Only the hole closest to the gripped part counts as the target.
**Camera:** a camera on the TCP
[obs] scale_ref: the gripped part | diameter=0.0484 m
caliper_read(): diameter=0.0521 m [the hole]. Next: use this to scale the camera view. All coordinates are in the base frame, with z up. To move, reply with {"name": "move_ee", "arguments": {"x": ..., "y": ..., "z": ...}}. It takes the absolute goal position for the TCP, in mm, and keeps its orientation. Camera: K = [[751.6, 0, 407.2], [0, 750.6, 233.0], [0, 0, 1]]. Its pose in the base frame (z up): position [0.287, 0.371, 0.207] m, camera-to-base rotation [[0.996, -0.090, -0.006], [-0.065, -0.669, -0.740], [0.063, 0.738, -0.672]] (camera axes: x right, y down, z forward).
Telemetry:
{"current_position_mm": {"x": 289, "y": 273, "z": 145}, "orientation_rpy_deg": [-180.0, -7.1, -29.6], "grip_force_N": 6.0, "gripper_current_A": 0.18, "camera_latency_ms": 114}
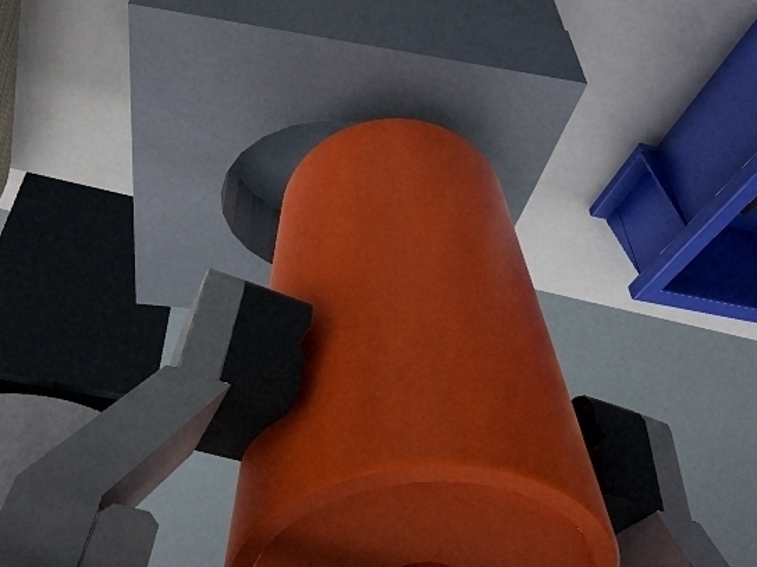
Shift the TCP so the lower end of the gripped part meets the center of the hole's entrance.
{"name": "move_ee", "arguments": {"x": 275, "y": 265, "z": 131}}
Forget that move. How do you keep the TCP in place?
{"name": "move_ee", "arguments": {"x": 289, "y": 273, "z": 145}}
